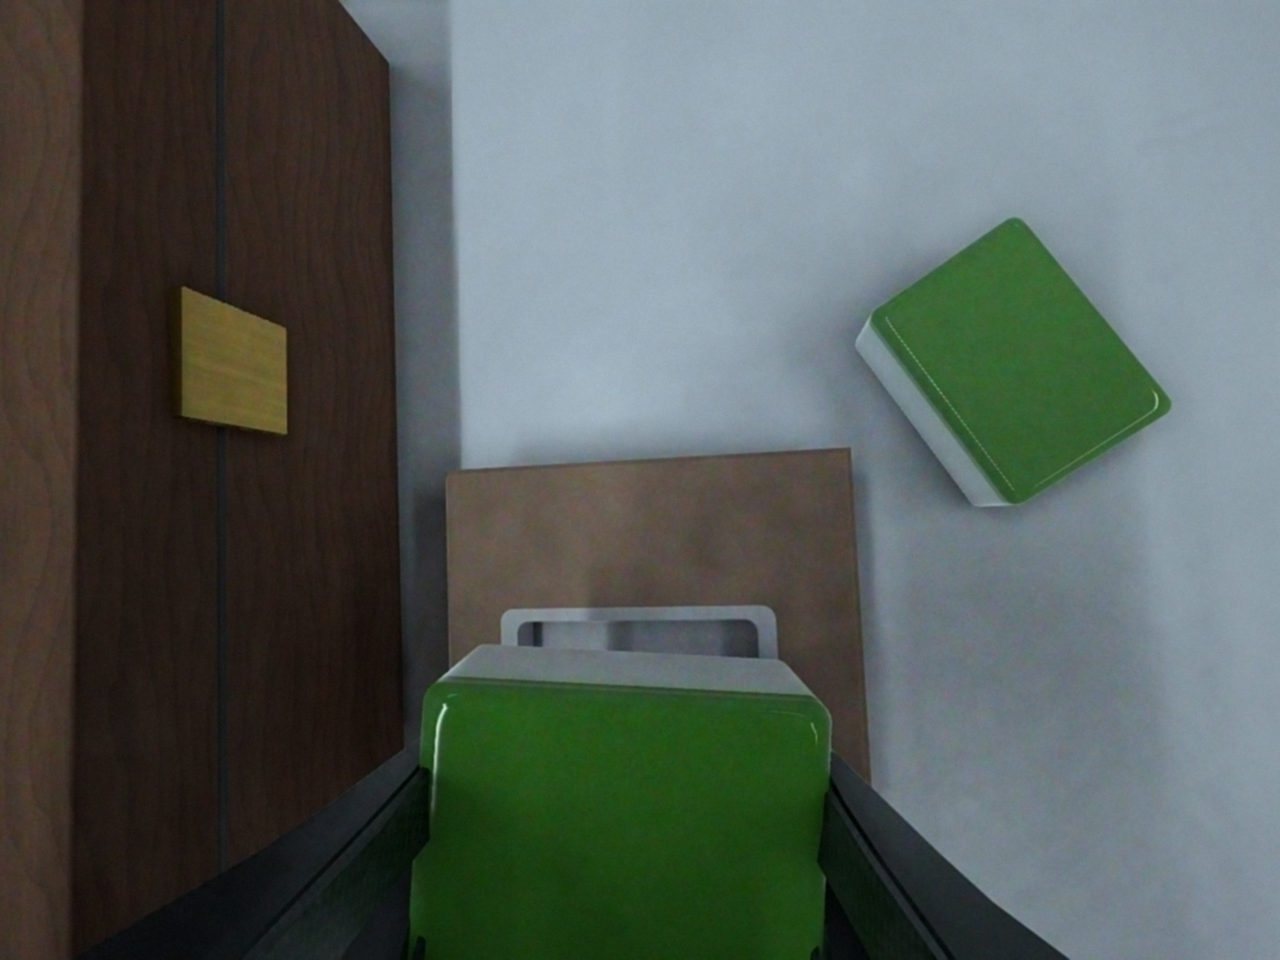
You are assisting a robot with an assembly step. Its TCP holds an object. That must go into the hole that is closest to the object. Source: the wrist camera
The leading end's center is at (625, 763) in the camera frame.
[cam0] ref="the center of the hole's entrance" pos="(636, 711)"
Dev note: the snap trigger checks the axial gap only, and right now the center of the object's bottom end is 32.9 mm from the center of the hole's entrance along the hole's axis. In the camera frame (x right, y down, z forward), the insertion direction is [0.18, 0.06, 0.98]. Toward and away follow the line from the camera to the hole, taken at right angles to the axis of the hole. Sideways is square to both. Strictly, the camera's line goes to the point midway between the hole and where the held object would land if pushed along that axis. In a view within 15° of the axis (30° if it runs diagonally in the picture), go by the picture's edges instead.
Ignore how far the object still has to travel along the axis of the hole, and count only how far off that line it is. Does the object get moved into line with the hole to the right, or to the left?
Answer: left
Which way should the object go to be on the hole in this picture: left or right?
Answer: left
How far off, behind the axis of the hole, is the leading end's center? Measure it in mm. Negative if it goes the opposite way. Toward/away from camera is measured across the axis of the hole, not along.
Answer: -3.5
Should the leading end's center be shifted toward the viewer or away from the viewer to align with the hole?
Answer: away
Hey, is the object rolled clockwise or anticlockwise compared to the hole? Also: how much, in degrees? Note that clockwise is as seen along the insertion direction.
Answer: clockwise, 5°
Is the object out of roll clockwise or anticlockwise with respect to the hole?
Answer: clockwise
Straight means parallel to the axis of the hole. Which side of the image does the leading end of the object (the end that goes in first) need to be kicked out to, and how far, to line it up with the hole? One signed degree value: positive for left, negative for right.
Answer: -9°
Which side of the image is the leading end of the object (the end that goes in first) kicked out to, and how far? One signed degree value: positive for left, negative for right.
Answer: 9°
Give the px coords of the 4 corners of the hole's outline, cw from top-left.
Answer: (517, 621), (757, 619), (766, 808), (521, 798)
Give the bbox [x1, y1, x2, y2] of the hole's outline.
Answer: [517, 619, 766, 808]
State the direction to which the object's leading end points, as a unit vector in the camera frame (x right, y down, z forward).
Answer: [0.00, 0.04, 1.00]
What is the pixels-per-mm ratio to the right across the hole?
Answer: 4.7
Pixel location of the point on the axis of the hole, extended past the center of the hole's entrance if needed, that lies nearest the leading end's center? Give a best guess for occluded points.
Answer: (599, 771)
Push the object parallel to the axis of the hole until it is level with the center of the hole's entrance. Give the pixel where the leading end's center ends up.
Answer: (656, 704)
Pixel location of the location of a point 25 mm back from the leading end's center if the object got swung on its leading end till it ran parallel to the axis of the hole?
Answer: (585, 839)
